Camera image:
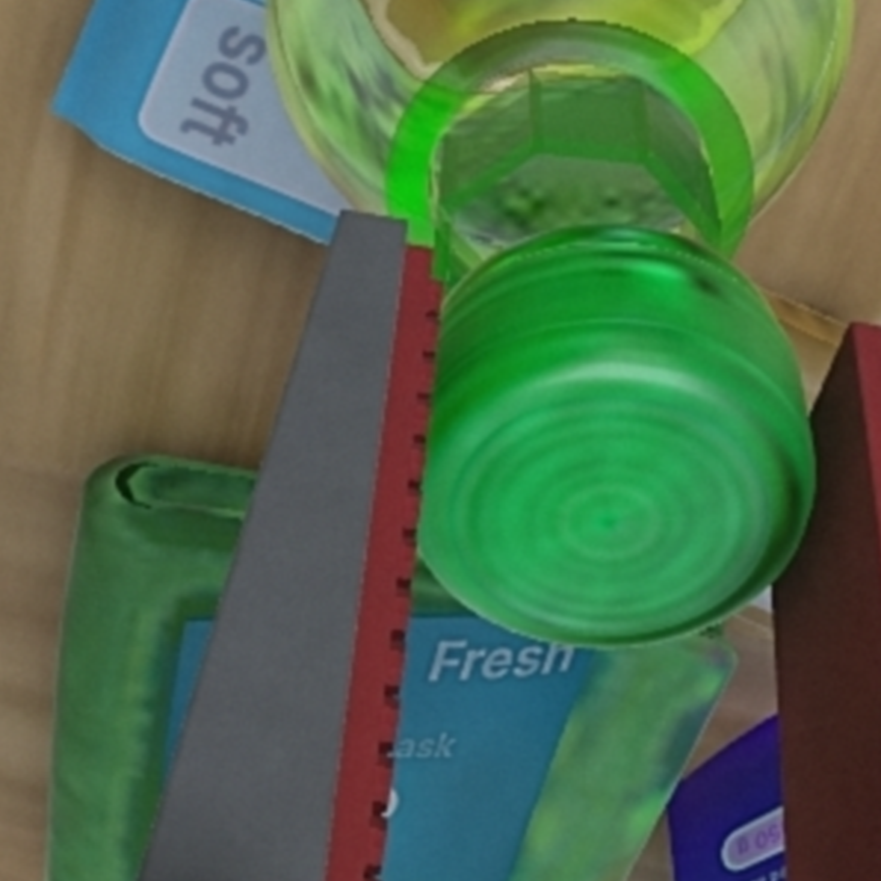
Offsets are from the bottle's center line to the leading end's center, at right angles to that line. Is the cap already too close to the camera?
No
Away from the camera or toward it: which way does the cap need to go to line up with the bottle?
toward
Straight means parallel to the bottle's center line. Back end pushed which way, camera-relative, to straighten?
Toward the camera.
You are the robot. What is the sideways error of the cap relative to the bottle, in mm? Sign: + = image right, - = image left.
+2 mm
